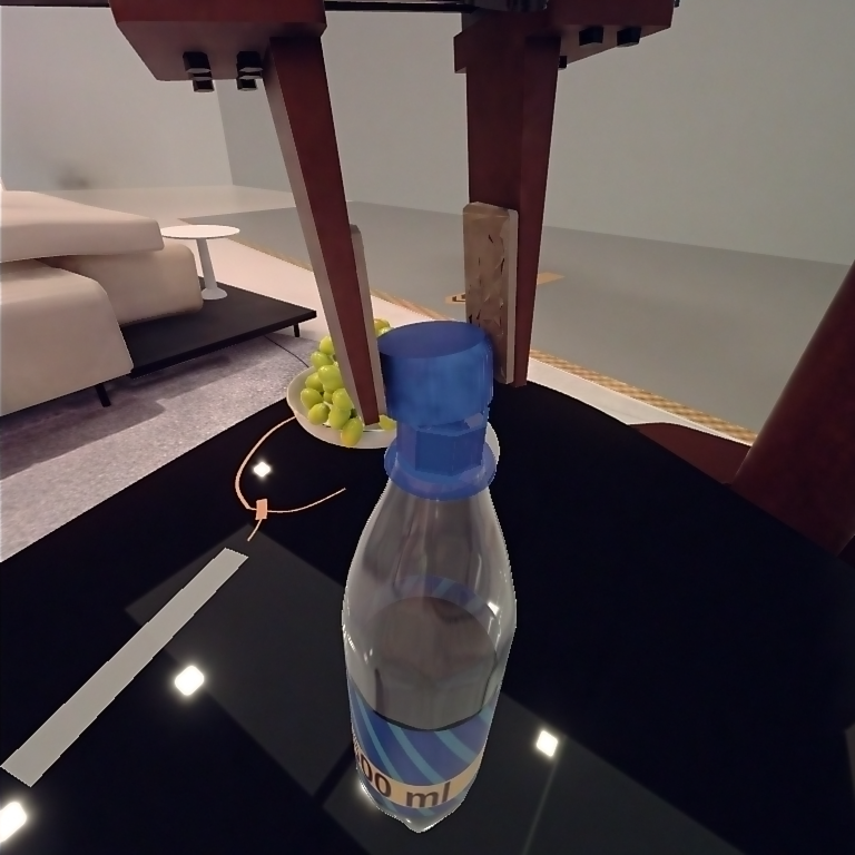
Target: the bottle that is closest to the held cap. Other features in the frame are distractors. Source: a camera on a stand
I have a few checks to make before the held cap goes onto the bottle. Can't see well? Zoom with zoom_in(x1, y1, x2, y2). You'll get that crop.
zoom_in(350, 300, 530, 480)
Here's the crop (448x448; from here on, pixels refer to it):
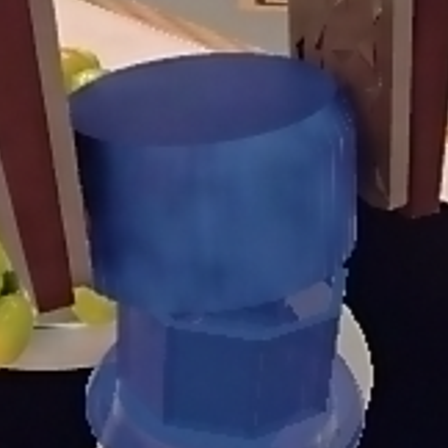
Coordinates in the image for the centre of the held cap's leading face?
[211, 240]
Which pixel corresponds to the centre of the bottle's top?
[234, 275]
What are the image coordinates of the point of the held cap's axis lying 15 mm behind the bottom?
[198, 104]
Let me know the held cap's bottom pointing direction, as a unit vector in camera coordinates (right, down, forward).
[0.09, 0.86, 0.50]
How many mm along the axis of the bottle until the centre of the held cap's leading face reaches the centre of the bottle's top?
3.6 mm
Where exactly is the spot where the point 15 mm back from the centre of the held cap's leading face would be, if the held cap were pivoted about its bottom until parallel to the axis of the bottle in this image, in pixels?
[219, 105]
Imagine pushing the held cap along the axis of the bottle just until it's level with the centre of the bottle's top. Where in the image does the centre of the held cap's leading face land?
[209, 269]
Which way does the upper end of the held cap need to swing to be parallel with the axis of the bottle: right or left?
Right
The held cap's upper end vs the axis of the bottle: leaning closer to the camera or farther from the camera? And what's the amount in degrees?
Farther, 2°
